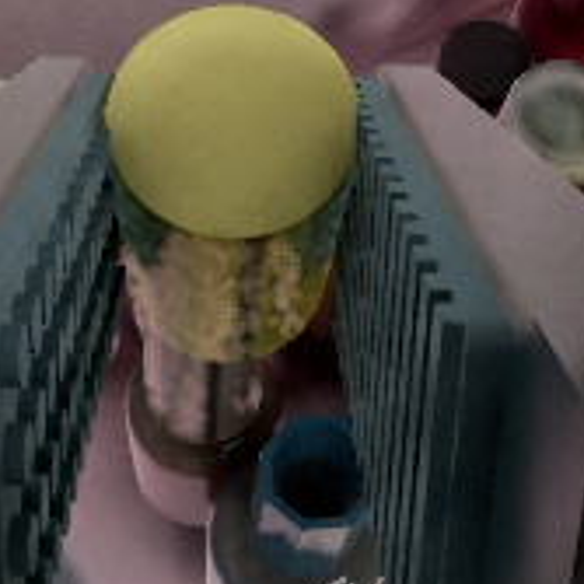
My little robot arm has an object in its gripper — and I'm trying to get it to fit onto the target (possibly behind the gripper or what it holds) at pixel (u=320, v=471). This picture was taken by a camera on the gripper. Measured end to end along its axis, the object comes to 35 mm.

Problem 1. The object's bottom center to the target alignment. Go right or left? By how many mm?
right, 14.8 mm
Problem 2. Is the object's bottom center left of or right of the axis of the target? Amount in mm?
left, 14.8 mm
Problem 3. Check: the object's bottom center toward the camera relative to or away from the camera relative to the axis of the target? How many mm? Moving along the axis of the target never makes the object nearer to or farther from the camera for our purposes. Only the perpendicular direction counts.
away, 9.5 mm
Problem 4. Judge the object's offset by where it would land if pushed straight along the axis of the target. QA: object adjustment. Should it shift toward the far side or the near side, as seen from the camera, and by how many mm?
Near side, 9.5 mm
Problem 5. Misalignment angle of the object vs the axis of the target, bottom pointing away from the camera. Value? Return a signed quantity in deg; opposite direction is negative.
5
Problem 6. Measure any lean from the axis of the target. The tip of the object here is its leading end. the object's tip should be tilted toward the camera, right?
yes
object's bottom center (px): (226, 268)
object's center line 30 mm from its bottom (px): (232, 144)
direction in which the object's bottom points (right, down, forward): [-0.01, 0.26, 0.96]
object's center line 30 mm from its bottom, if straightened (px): (234, 114)
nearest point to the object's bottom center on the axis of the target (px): (352, 375)
